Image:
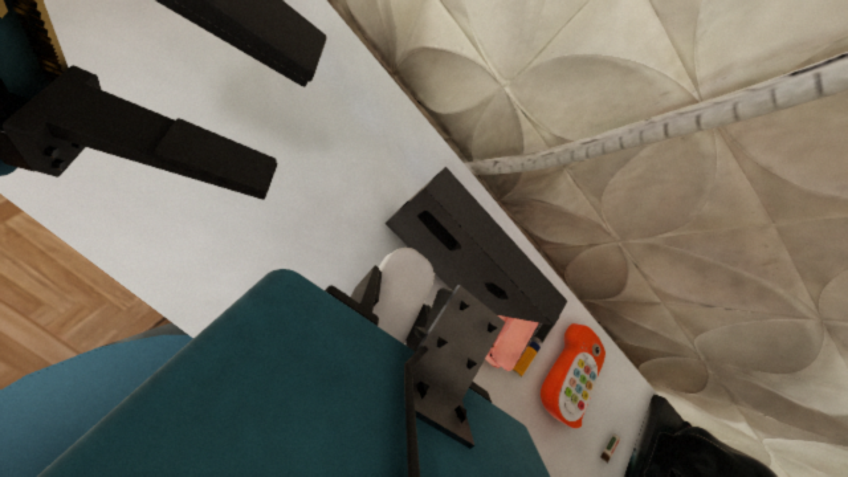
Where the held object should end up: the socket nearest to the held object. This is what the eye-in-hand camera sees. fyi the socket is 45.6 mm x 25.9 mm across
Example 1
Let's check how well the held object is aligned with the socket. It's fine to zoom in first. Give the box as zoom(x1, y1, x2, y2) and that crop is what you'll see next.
zoom(300, 180, 510, 390)
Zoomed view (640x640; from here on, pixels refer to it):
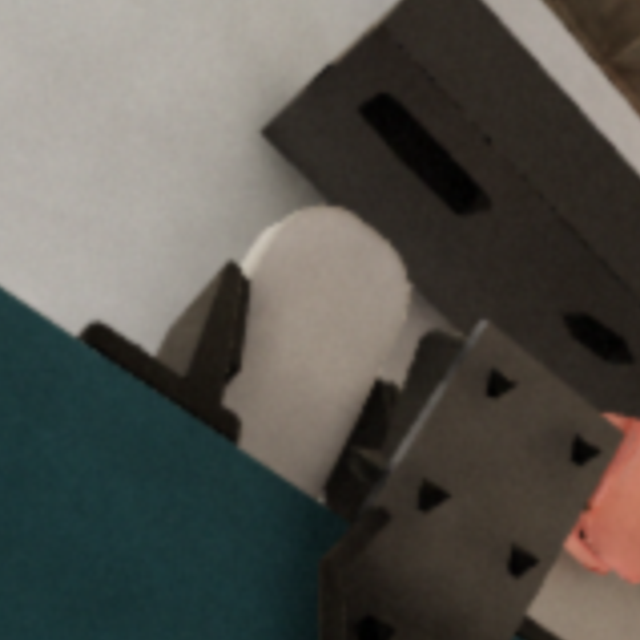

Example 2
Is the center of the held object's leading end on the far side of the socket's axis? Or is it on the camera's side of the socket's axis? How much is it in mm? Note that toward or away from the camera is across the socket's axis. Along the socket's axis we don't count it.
Unclear from this view: somewhere between 9 mm to the camera's side and 3 mm to the far side. I'd look again from closer, or from another side.

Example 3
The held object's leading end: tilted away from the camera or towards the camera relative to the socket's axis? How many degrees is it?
Away, 10.7°

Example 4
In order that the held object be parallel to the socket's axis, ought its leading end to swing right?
Yes

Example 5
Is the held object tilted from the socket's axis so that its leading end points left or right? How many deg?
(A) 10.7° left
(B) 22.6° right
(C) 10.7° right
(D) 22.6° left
A

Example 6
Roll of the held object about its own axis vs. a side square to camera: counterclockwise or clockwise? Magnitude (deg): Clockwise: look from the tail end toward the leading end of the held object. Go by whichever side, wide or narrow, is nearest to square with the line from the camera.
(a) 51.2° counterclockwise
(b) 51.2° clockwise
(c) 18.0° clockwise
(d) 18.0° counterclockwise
c
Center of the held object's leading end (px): x=356, y=233
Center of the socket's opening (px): x=424, y=157
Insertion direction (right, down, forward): [0.62, -0.69, 0.37]
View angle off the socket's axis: 65.1°
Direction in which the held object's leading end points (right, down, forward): [0.42, -0.74, 0.53]
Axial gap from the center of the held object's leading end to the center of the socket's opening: 31 mm
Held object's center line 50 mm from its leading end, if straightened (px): x=230, y=379
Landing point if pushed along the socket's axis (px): x=423, y=156
